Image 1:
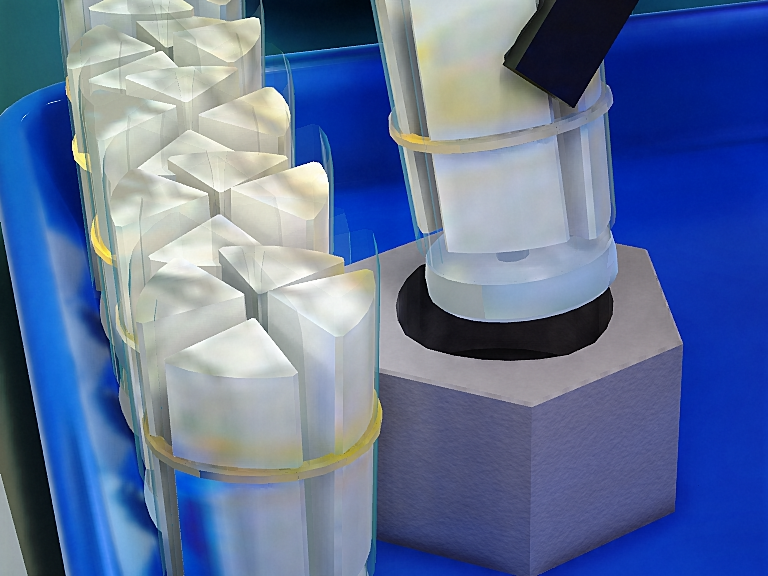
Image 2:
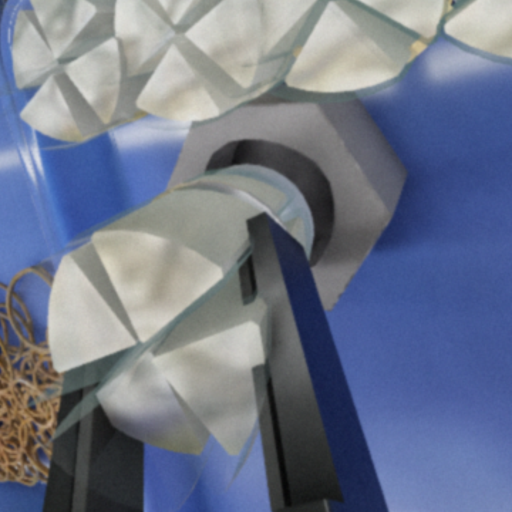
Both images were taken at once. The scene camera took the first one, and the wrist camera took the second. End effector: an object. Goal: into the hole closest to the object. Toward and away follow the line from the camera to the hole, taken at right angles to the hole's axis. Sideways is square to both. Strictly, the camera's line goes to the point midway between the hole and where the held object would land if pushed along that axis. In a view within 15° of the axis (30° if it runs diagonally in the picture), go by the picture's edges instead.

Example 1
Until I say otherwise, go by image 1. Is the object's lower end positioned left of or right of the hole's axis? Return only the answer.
right

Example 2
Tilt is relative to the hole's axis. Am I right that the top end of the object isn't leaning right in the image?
Yes

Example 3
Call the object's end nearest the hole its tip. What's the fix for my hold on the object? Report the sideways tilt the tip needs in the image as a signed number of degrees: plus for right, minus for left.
-8°

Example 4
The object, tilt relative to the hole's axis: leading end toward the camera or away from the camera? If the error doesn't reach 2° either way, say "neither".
toward

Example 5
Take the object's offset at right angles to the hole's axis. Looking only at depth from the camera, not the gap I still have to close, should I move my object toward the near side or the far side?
Toward the far side.
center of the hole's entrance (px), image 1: x=504, y=303
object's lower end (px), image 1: x=523, y=285
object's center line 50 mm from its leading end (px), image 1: x=490, y=36
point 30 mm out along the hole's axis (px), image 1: x=505, y=165
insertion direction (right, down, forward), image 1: [0.02, 0.86, 0.50]
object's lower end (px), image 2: x=251, y=224
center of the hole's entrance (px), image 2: x=263, y=208
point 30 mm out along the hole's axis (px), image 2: x=219, y=252
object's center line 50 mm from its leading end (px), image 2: x=187, y=299
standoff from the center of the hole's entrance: 5 mm
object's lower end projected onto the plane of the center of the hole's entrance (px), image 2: x=257, y=218
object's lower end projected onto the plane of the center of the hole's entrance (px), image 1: x=523, y=307

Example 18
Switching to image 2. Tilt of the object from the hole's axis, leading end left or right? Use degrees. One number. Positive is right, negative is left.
-1
